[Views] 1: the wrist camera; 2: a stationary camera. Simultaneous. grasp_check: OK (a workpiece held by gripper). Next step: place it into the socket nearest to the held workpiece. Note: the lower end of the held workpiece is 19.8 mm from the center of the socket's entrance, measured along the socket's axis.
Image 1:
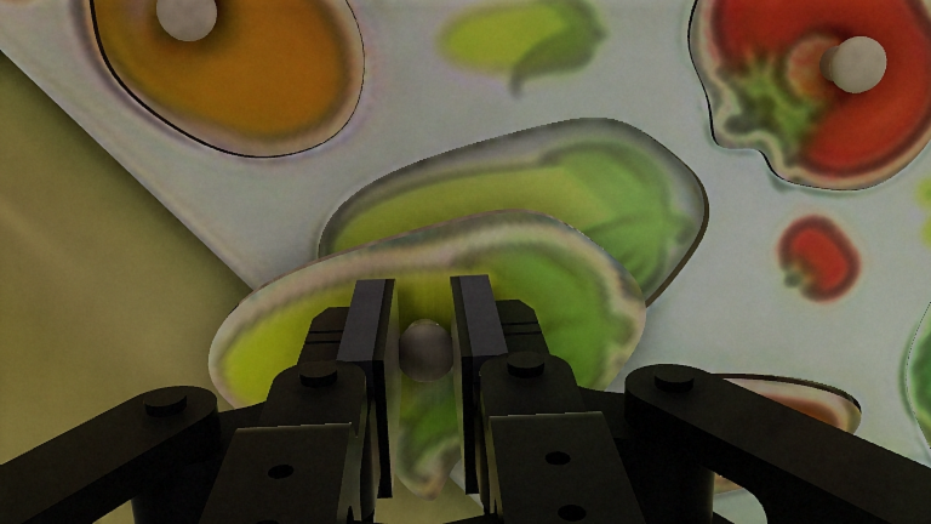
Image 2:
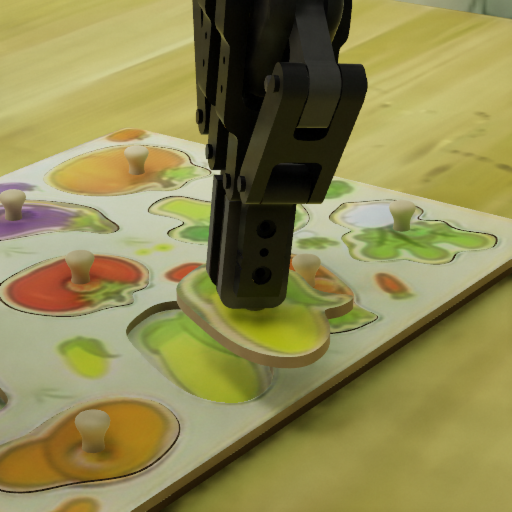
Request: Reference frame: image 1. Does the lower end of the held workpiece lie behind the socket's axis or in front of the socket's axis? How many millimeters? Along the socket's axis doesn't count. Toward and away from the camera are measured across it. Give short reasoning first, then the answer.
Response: Image 1: leading end at [435, 342], socket at [520, 243]
Image 2: leading end at [261, 313], socket at [207, 346]
Let g be the gap along the axis, d the offset away from image 1's camera, and s the offset to the right in image 1
s ≈ -22.2 mm
In image 1 it looks 8.7 mm out along the axis: 0.25 g + 0.94 d + 0.22 s = 8.7
In image 2 it looks 10.9 mm out along the axis: 0.9 g + 0.19 d + 0.39 s = 10.9
Solving: g = 19.8 mm, d = 9.2 mm
Answer: Behind, 9.2 mm

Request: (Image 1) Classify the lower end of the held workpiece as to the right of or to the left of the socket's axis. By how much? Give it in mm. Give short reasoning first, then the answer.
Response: Leading end at [435, 342], socket at [520, 243]
Gap along the axis ≈ 19.8 mm
Pushed straight in, it lands at [432, 312]
Its miss has a component of 104.0 px to the left
Scale that way ≈ 4.69 px/mm
Offset = 104.0 / 4.69 = 22.2 mm
Answer: Left, 22.2 mm

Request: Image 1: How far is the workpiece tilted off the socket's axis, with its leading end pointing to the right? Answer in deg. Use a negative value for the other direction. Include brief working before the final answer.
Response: Leading end at [435, 342]
10 mm back along its center line: [437, 359]
If it were straight, that would be at [437, 360]
The difference has a component of 0.8 px to the right
At about 5.48 px/mm, that's 0.8 / 5.48 = 0.1 mm
Its back end leans asin(0.1 / 10) = 1° that way, so its leading end points to the left
Answer: -1

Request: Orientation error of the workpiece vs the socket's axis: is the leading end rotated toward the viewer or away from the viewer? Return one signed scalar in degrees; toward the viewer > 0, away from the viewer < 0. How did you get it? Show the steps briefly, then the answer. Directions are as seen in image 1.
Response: If it were straight, the workpiece would be seen about 19° from end-on
It's seen about 18° from end-on
Its back end leans 19 - 18 = 1° toward the viewer, so its leading end points away from the viewer
Answer: -1
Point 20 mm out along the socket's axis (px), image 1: [533, 267]
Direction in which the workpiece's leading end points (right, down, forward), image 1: [-0.07, -0.22, 0.97]
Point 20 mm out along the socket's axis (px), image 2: [207, 294]
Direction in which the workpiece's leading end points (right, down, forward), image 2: [0.01, 0.92, 0.38]
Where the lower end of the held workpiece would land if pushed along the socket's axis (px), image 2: [260, 367]

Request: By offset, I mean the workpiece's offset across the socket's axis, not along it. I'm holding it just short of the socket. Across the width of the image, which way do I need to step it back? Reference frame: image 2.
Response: To the left.

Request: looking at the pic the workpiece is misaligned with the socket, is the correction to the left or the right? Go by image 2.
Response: to the left
